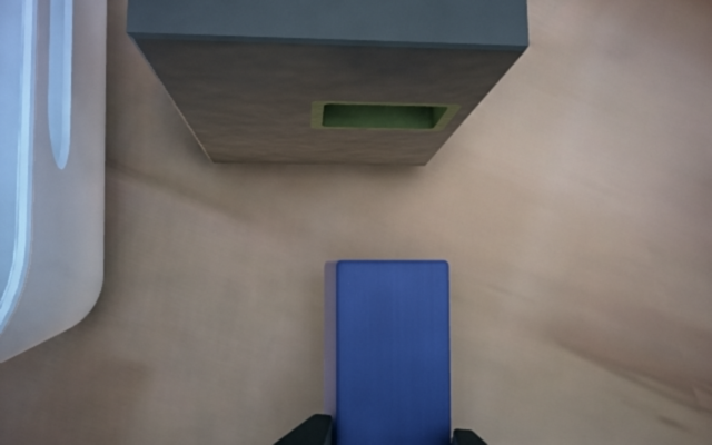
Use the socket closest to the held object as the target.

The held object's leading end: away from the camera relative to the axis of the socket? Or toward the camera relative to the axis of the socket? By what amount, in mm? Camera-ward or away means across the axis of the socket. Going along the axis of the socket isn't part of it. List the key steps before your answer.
Leading end at (385, 259), socket at (382, 117)
Gap along the axis ≈ 30.8 mm
Pushed straight in, it lands at (383, 126)
Its miss has a component of 9.0 px away from the camera
Scale that way ≈ 1.36 px/mm
Offset = 9.0 / 1.36 = 6.6 mm
=> Away, 6.6 mm

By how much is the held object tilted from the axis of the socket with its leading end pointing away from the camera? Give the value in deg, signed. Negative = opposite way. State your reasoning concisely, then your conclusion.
If it were straight, the held object would be seen about 86° from end-on
It's seen about 90° from end-on
Its tail end leans 90 - 86 = 4° away from the camera, so its leading end points toward the camera
=> -4

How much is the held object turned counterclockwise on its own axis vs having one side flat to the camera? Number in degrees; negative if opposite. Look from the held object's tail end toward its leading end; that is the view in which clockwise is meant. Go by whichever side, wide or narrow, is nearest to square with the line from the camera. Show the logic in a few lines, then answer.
Across its leading end, its midline runs from (329, 259) to (437, 259)
Square to the camera, that would run from (328, 260) to (441, 259)
So it's rolled about 17° clockwise
=> -17

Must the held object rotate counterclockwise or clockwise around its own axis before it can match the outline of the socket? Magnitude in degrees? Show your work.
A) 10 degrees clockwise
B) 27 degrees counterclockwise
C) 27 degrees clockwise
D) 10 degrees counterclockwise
Across its leading end, its midline runs from (329, 259) to (437, 259)
Matched to the socket, that would run from (328, 259) to (440, 259)
So it's rolled about 10° clockwise
=> D

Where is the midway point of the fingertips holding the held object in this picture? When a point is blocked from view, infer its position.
(391, 433)

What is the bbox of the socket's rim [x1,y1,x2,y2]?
[321, 103, 449, 129]

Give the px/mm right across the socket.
4.6

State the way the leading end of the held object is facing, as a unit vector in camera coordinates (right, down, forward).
[0.00, -1.00, 0.07]

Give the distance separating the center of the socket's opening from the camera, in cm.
13.1 cm

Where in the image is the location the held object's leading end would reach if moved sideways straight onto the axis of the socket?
(383, 257)

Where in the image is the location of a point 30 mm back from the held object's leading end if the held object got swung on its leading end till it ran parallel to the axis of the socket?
(386, 398)
